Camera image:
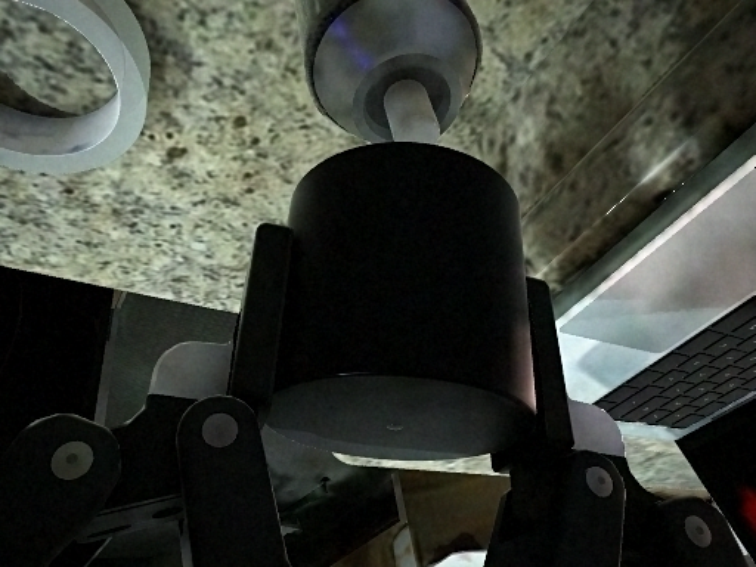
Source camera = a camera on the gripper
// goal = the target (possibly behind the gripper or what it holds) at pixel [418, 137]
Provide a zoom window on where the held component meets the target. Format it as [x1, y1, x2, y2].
[240, 10, 630, 400]
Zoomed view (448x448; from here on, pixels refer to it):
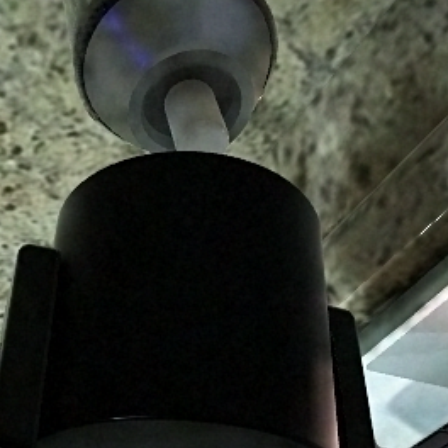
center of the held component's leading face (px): [187, 243]
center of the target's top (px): [203, 146]
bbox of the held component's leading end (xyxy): [57, 150, 321, 310]
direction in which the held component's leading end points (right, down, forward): [0.06, -0.86, 0.51]
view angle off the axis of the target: 40°
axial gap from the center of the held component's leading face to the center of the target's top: 27.0 mm
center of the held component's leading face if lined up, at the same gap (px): [231, 231]
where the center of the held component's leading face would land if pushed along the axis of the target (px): [164, 157]

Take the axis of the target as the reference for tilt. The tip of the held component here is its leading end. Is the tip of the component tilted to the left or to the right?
The tip is tilted to the right.

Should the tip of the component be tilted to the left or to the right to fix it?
The tip should be tilted to the left.

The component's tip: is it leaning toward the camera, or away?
toward

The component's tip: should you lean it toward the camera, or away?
away
